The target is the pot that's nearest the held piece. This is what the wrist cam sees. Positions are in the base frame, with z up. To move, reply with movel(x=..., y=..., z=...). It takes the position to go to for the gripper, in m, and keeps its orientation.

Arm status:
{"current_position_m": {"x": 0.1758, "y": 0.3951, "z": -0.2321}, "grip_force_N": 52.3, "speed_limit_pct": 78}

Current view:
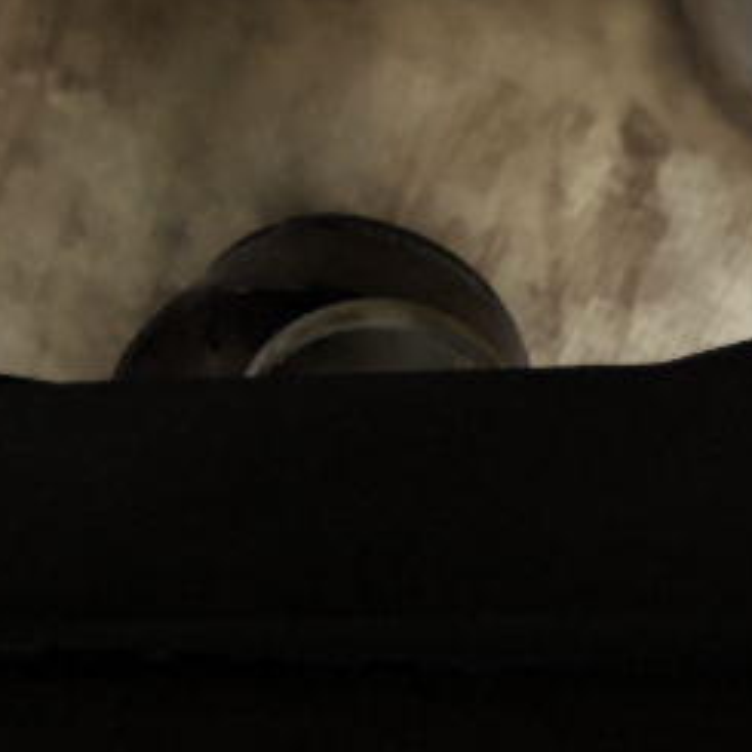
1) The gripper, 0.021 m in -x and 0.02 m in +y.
movel(x=0.1548, y=0.4151, z=-0.2321)

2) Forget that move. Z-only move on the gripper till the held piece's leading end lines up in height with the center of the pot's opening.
movel(x=0.1758, y=0.3951, z=-0.2367)
